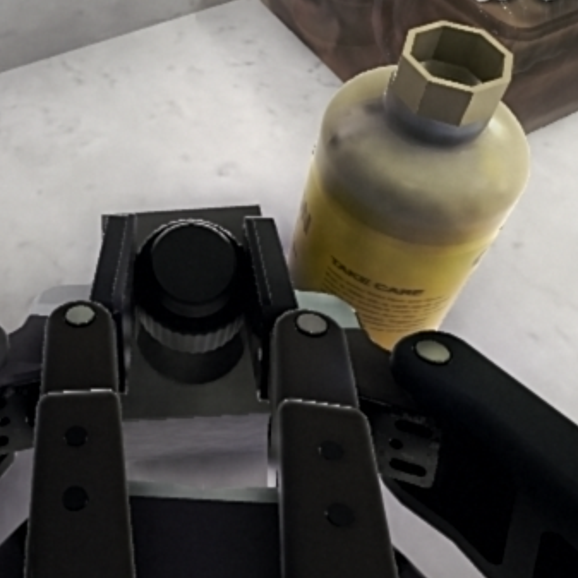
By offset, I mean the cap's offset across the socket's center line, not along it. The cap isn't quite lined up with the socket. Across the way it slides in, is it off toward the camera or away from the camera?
toward
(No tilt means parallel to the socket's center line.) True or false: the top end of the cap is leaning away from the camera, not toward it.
False
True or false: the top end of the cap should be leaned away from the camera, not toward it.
True
